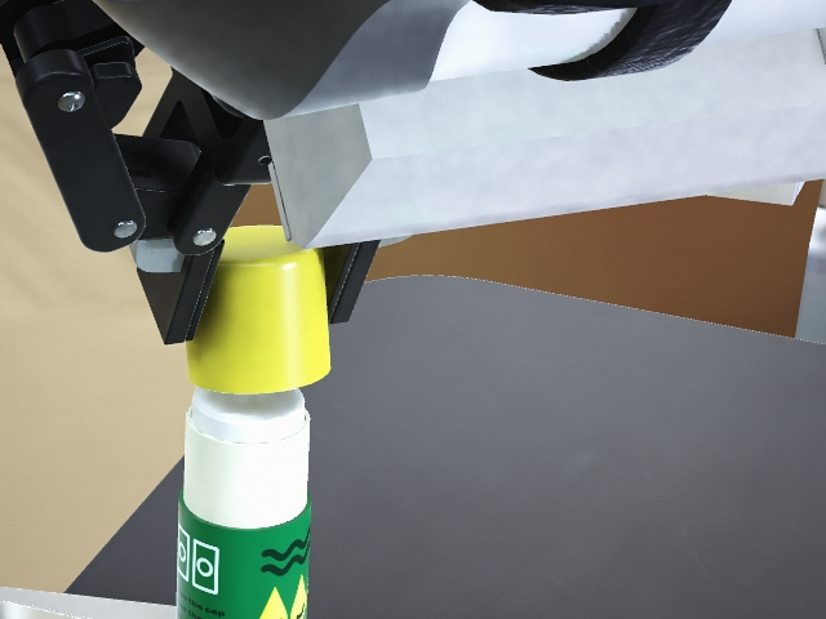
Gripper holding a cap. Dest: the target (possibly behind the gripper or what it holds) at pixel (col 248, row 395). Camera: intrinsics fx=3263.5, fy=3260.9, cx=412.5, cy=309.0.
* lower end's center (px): (259,372)
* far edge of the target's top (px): (249,370)
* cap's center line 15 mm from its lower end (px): (255,306)
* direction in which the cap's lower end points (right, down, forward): [0.05, 0.96, 0.29]
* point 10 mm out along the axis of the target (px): (250,354)
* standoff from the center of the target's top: 5 mm
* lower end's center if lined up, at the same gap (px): (249,375)
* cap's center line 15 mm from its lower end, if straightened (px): (261,310)

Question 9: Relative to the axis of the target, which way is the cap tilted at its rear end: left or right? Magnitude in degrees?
6° left

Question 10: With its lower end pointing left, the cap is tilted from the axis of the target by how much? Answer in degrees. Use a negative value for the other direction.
-6

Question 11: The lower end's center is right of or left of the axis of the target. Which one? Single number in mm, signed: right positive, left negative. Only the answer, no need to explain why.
2

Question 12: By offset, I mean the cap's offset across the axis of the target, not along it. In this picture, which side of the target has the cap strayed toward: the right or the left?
It has strayed toward the right.

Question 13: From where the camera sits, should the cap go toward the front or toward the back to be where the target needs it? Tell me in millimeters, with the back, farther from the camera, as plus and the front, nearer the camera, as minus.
-2 mm

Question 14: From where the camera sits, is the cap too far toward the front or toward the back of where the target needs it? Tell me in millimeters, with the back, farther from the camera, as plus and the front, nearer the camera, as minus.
+2 mm

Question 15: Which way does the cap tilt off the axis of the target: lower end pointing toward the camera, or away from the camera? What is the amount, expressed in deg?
9° toward

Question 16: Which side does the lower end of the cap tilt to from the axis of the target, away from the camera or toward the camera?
toward
